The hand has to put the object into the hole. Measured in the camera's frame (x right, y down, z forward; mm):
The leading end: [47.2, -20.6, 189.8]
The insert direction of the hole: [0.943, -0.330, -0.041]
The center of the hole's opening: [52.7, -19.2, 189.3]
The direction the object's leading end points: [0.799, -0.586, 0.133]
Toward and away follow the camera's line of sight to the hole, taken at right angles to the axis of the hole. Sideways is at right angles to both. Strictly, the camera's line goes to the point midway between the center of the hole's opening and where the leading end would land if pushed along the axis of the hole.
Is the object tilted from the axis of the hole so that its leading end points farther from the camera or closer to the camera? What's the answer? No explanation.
Farther
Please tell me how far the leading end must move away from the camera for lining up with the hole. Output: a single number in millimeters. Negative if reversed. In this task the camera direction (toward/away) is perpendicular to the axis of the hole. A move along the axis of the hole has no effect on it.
-0.4
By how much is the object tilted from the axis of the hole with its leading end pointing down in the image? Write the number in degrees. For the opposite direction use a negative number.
-17
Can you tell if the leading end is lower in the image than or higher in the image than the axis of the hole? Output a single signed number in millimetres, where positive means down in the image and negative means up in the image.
-3.1
